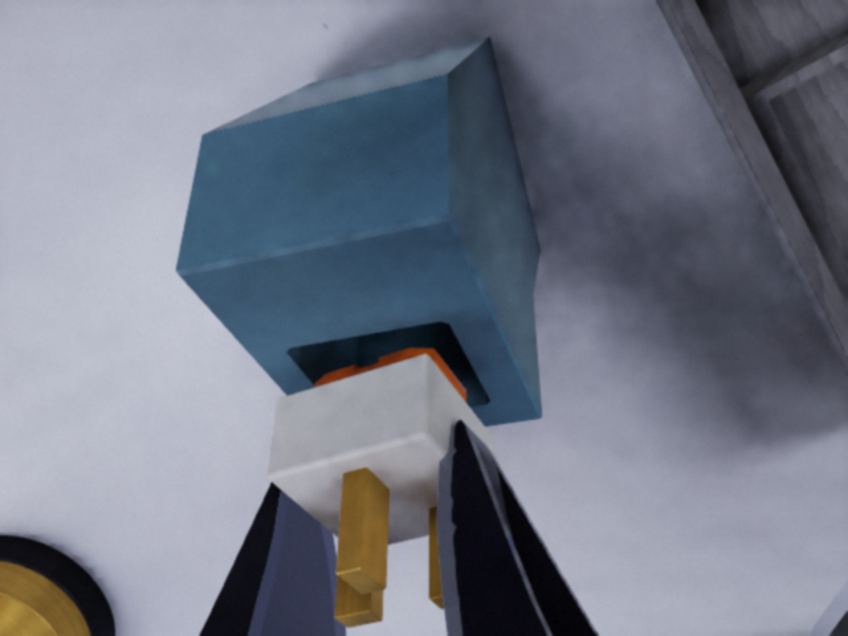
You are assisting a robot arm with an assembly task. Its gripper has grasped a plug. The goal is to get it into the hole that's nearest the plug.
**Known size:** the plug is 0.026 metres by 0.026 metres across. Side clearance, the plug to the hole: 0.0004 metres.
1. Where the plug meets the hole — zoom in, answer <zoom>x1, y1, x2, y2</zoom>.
<zoom>150, 116, 670, 636</zoom>
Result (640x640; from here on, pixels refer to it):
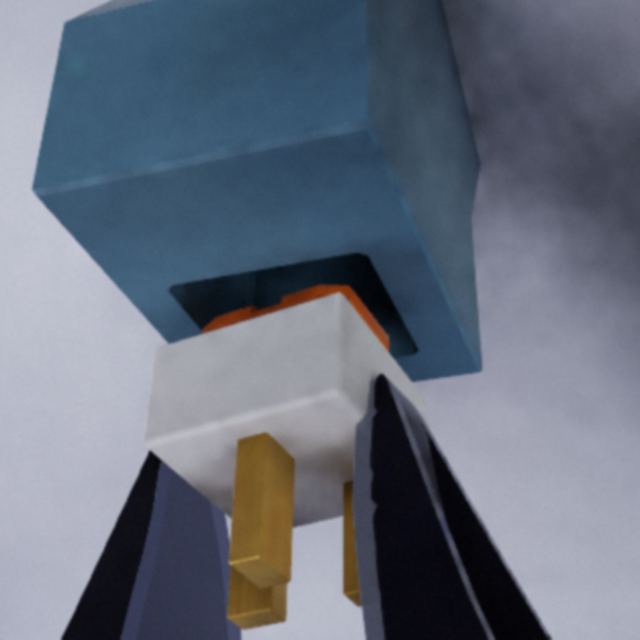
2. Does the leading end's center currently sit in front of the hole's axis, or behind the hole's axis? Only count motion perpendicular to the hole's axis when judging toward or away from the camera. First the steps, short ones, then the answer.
Leading end at x=296, y=331, hole at x=298, y=321
Gap along the axis ≈ 3.5 mm
Pushed straight in, it lands at x=296, y=308
Its miss has a component of 13.3 px toward the viewer
Scale that way ≈ 3.88 px/mm
Offset = 13.3 / 3.88 = 3.4 mm
Answer: In front
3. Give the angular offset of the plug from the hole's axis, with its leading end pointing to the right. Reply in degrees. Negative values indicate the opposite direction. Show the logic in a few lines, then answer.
Leading end at x=296, y=331
30 mm back along its center line: x=288, y=545
If it were straight, that would be at x=289, y=557
The difference has a component of 1.1 px to the left
At about 8.76 px/mm, that's 1.1 / 8.76 = 0.1 mm
Its tail end leans asin(0.1 / 30) = 0° that way
Answer: 0
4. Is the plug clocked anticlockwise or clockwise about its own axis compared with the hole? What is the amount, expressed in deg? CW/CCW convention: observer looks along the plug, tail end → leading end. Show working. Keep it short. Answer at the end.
Across its leading end, its midline runs from x=224, y=352 to x=371, y=309
Matched to the hole, that would run from x=219, y=346 to x=375, y=316
So it's rolled about 8° anticlockwise
Answer: 8 degrees anticlockwise
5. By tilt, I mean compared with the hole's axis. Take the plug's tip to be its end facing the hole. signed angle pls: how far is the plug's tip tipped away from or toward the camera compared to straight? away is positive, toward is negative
+6°
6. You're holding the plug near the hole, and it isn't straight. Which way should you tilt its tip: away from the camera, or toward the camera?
toward
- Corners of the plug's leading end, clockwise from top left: x=192, y=320, x=343, y=273, x=396, y=343, x=253, y=383
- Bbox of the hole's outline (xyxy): [164, 251, 420, 380]
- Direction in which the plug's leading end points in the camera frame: [0.01, -0.76, 0.65]
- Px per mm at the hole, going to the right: 7.4
